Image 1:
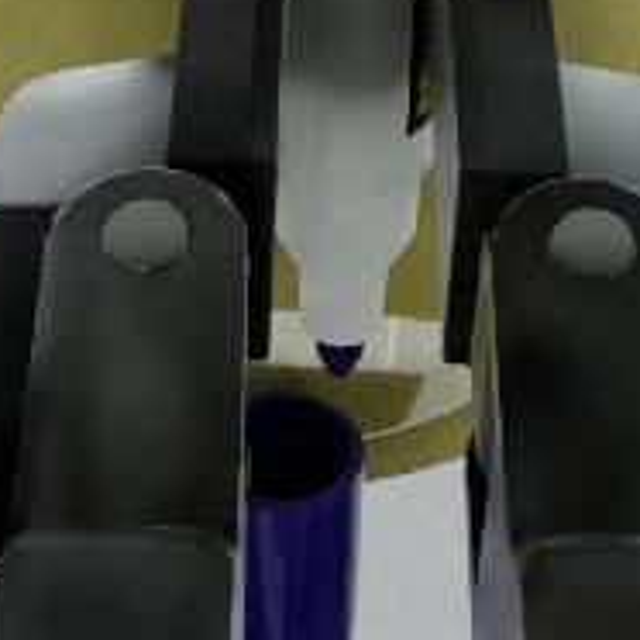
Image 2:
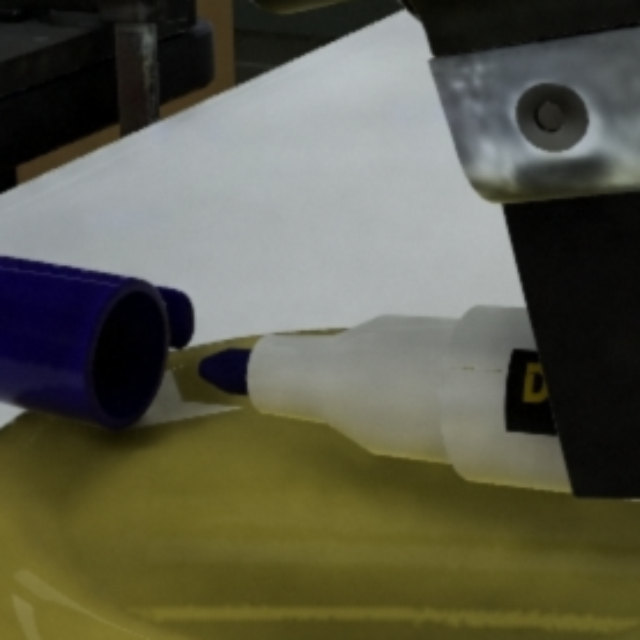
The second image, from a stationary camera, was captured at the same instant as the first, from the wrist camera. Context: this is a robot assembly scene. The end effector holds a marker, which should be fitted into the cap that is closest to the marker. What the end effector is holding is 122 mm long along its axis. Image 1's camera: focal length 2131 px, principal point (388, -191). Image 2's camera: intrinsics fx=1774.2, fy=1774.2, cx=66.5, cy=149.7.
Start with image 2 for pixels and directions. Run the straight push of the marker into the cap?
Not yet. Swing the marker's tail end 6° toward the bottom of the picture and 3° further from the camera, pivoting on its leading end. Shift the marker 5.9 mm further from the camera. Then push it straight in.
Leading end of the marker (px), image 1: (338, 373)
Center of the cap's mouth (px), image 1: (281, 448)
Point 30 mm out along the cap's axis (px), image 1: (283, 190)
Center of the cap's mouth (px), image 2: (129, 355)
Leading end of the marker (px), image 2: (199, 367)
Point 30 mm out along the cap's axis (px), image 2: (399, 412)
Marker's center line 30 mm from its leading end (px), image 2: (494, 393)
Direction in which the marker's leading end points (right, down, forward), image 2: [-0.79, 0.00, 0.61]
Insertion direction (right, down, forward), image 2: [-0.81, -0.11, 0.57]
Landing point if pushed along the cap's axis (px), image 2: (99, 346)
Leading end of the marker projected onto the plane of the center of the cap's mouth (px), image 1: (336, 470)
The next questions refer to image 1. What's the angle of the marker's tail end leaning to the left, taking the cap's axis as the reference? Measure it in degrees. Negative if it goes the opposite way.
0
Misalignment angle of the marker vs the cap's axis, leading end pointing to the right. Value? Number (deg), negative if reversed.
0
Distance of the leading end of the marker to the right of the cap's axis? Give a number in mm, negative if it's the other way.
+5.2
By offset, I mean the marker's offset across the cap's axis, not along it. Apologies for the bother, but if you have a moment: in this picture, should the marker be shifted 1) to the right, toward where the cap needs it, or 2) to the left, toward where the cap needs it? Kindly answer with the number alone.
2
